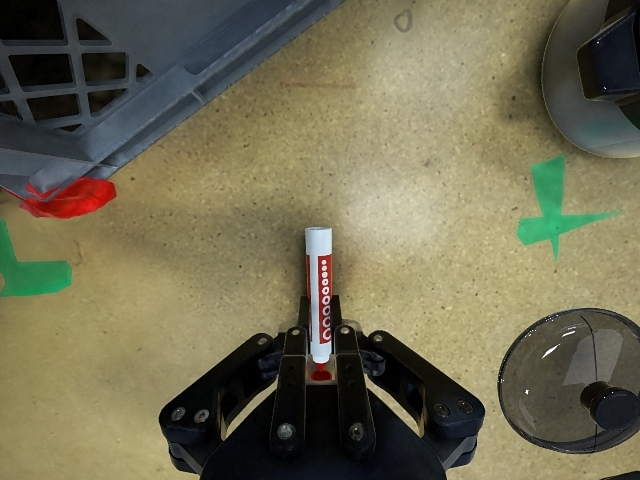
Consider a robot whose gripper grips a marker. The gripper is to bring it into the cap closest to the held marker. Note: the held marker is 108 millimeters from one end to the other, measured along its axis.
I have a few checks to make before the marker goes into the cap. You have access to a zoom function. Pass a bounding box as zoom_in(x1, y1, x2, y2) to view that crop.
zoom_in(260, 300, 360, 400)
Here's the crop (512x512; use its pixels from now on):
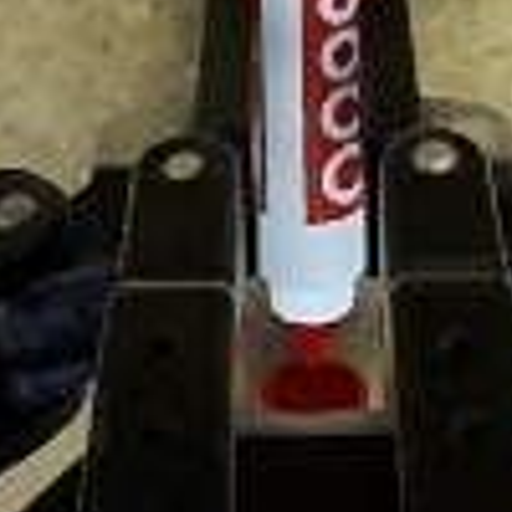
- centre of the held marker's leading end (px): (313, 359)
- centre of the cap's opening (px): (313, 390)
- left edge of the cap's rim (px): (269, 391)
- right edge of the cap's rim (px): (358, 388)
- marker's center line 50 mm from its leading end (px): (306, 38)
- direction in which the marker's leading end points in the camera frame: [0.02, 0.99, 0.16]
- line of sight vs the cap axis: 54°
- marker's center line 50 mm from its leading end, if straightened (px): (304, 37)

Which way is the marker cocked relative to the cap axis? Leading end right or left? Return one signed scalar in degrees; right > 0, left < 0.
0

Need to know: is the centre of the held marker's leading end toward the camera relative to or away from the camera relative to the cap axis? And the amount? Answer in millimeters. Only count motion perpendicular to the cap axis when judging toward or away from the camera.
toward, 1.6 mm
